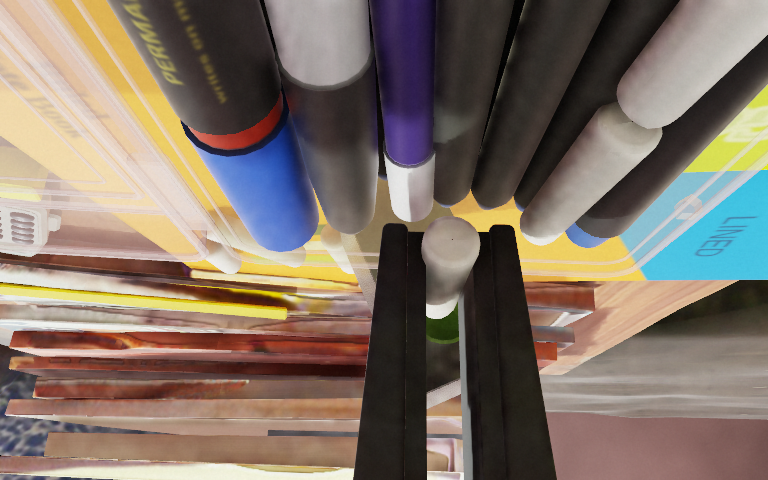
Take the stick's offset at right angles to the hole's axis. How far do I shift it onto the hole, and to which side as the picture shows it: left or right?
2.1 mm to the right
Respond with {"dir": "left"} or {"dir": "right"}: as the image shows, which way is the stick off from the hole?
{"dir": "left"}
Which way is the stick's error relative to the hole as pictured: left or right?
Left
